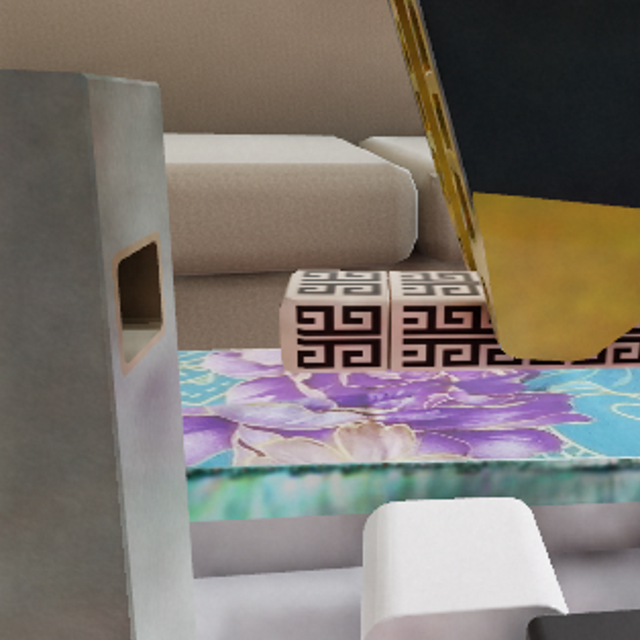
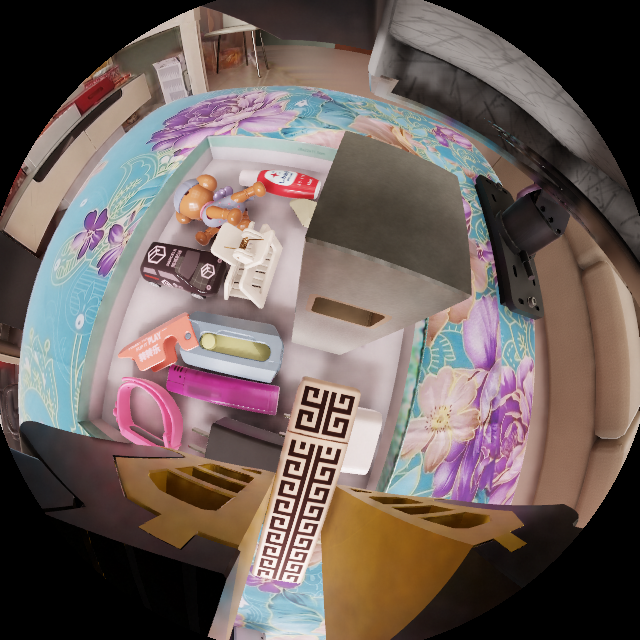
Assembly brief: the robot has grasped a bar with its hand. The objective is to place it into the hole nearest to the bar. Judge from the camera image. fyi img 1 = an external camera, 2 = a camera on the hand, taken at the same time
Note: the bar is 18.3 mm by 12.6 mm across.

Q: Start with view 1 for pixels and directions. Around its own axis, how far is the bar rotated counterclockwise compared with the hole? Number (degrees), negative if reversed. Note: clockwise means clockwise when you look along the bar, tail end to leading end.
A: 3
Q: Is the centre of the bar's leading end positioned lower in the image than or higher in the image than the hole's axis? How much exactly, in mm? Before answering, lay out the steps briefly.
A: Leading end at (285, 318), hole at (142, 298)
Gap along the axis ≈ 21.3 mm
Pushed straight in, it lands at (145, 320)
Its miss has a component of 21.9 px down in the image
Scale that way ≈ 6.37 px/mm
Offset = 21.9 / 6.37 = 3.4 mm
Answer: Lower, 3.4 mm
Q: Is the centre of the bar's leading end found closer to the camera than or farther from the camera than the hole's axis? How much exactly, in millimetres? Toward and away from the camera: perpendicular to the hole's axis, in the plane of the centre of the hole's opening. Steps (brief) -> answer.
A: View 1: leading end at (285, 318), hole at (142, 298)
View 2: leading end at (330, 382), hole at (346, 313)
Let g be the gap along the axis, d the offset away from view 1's camera, and s the offset downward in view 1
s ≈ 3.4 mm
In view 1 it looks 21.0 mm out along the axis: 0.96 g + 0.27 d = 21.0
In view 2 it looks 0.1 mm across the axis (right is positive): 0.91 d - 0.42 s = 0.1
Solving: g = 21.4 mm, d = 1.7 mm
Answer: Farther, 1.7 mm
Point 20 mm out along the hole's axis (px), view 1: (275, 297)
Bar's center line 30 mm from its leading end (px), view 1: (468, 318)
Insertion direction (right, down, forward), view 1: [-0.98, 0.01, -0.19]
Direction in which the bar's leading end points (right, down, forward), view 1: [-0.98, 0.00, -0.19]
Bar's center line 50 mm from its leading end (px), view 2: (293, 518)
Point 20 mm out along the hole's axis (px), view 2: (331, 377)
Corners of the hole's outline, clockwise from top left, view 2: (316, 296), (387, 316), (369, 327), (310, 311)
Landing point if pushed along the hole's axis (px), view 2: (345, 317)
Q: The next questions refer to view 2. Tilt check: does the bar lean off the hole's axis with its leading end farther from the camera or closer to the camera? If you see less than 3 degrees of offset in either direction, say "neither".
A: neither
